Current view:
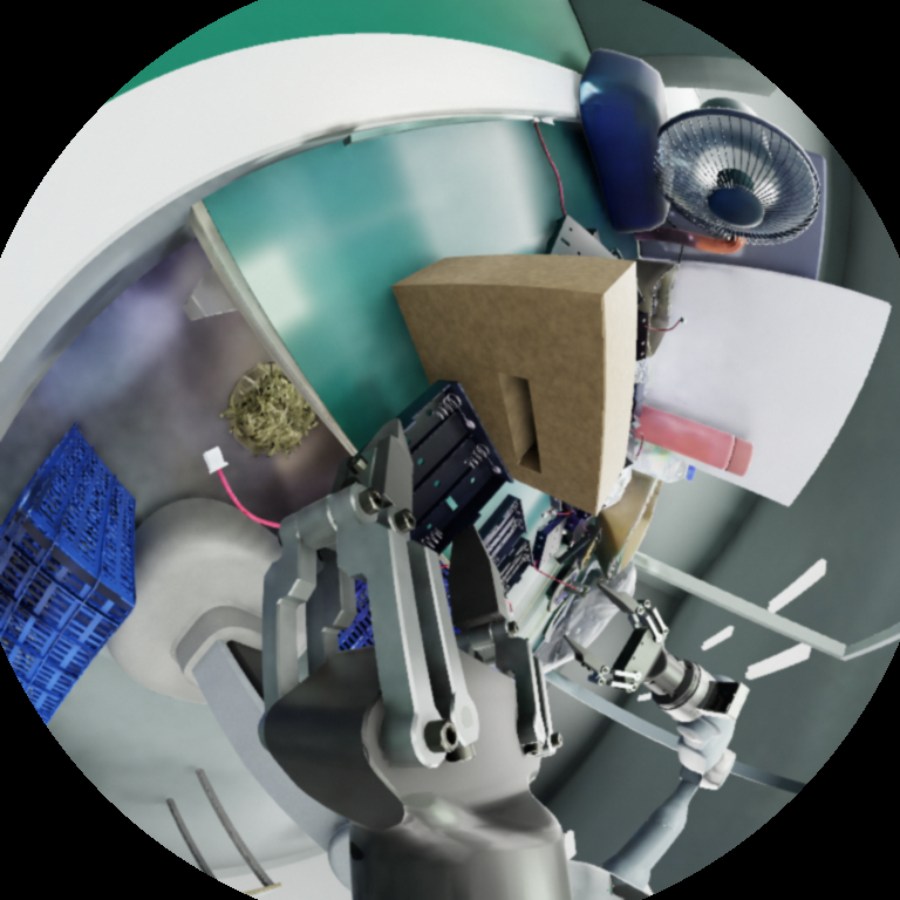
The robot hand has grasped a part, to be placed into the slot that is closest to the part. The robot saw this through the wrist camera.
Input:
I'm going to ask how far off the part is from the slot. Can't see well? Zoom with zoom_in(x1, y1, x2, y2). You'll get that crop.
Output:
zoom_in(320, 270, 570, 520)
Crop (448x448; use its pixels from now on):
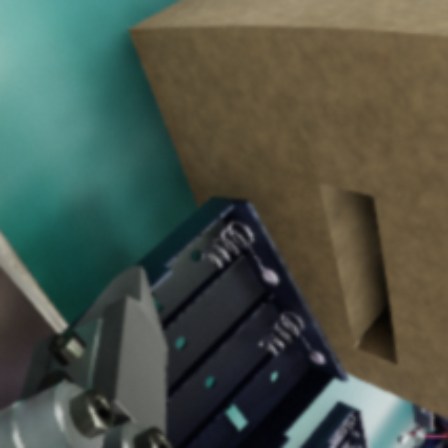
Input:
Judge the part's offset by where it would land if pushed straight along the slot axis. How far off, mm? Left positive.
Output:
13.4 mm
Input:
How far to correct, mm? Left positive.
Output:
-13.4 mm
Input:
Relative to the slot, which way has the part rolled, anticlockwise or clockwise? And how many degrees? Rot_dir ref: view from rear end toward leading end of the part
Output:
anticlockwise, 13.1°
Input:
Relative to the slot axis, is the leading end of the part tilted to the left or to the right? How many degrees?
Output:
right, 0.9°
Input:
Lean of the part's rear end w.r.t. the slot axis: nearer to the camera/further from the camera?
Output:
further
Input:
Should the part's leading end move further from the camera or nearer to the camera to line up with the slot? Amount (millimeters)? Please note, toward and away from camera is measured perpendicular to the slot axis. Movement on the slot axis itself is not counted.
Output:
further, 1.1 mm
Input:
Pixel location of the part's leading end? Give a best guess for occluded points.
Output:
(288, 291)
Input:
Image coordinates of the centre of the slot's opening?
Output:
(363, 282)
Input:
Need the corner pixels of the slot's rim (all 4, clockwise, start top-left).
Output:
(318, 182), (373, 196), (397, 364), (354, 346)
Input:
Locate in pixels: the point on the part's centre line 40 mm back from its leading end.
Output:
(181, 400)
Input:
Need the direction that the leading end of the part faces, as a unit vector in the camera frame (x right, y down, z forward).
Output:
[0.67, -0.68, 0.30]
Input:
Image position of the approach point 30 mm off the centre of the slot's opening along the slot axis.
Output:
(299, 356)
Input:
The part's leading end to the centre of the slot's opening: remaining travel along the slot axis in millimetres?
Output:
18.9 mm
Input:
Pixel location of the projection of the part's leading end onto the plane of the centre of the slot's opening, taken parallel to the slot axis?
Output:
(328, 248)
